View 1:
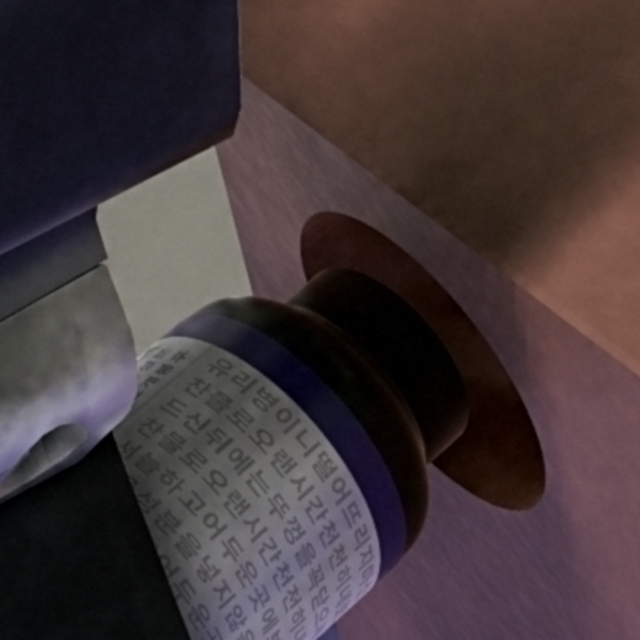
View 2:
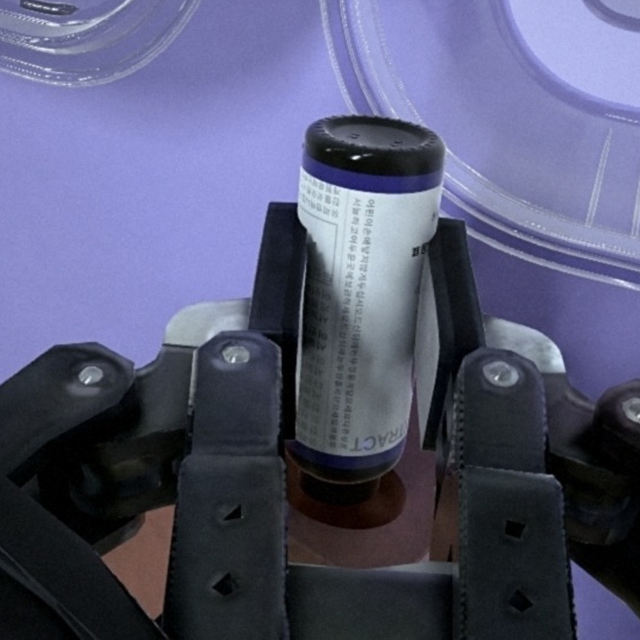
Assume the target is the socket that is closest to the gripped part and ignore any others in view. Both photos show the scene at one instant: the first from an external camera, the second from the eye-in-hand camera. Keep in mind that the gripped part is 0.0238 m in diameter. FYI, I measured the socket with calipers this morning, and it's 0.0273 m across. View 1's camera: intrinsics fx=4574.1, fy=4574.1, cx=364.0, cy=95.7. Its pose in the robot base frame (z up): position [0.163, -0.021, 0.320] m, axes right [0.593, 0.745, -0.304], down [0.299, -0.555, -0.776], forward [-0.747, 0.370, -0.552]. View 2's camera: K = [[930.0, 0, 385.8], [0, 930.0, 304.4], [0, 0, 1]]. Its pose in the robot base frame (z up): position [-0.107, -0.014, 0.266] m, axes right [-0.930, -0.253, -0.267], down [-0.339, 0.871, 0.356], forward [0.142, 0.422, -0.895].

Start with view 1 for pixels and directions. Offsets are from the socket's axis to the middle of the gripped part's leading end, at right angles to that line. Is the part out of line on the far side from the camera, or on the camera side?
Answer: On the camera side, 1.7 mm.

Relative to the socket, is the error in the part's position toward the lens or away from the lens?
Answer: Toward the lens

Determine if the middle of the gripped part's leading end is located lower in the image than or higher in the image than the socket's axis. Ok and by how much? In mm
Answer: higher, 1.9 mm

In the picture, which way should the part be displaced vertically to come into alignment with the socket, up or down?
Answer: Down

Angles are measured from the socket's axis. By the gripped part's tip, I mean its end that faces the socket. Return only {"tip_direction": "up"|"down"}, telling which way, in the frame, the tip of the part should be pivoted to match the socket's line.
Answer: {"tip_direction": "down"}

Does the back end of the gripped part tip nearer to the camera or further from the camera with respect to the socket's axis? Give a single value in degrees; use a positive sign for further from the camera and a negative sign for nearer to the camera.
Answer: -8

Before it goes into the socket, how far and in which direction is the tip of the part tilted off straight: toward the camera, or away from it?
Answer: 8° away from the camera
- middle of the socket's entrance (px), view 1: (420, 362)
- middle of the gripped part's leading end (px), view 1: (387, 355)
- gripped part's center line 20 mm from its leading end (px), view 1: (203, 518)
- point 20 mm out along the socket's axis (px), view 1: (218, 519)
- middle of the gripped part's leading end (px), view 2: (338, 479)
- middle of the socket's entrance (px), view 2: (340, 482)
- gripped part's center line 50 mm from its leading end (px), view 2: (364, 244)
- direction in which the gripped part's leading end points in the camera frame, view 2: [-0.11, 0.89, 0.43]
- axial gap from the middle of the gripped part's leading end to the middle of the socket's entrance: 2.4 mm
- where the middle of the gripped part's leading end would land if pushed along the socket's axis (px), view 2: (335, 489)
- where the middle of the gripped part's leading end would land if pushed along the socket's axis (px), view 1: (411, 337)
